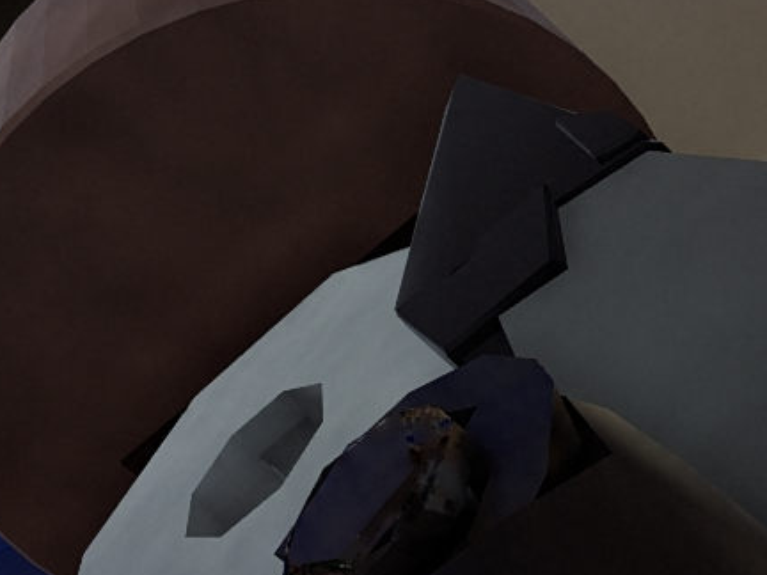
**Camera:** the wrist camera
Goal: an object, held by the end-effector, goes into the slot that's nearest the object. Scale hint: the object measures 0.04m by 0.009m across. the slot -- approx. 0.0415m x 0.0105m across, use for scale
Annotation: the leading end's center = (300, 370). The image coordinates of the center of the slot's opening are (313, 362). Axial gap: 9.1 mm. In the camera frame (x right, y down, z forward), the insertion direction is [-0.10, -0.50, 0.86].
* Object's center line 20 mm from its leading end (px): (300, 500)
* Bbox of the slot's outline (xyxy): [118, 183, 521, 517]
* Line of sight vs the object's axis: 27°
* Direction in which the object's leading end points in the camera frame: [0.07, -0.38, 0.92]
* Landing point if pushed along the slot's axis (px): (284, 313)
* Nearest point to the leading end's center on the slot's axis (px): (330, 420)
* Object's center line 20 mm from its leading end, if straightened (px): (345, 532)
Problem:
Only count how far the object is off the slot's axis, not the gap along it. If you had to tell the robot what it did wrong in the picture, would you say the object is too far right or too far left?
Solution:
I'd say it's too far left.
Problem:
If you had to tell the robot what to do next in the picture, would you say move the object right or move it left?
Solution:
I'd say move it right.
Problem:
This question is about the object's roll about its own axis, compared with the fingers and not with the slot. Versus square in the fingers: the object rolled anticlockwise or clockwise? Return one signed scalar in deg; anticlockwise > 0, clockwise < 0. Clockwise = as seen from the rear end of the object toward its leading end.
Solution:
-3
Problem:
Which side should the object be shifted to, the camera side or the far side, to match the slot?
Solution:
The far side, 6.1 mm.
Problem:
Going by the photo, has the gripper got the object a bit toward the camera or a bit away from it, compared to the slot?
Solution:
A bit toward the camera, 6.1 mm.
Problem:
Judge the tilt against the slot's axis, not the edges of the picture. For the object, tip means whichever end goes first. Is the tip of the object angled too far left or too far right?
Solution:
Too far right
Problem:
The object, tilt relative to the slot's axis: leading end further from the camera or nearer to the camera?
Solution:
Further
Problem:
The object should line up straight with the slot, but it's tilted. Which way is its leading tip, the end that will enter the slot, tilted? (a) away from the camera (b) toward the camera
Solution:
a
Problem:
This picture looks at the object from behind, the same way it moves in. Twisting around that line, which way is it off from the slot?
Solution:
Counterclockwise.
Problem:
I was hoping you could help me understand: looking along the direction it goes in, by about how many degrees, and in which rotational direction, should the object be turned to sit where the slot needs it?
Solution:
2° clockwise
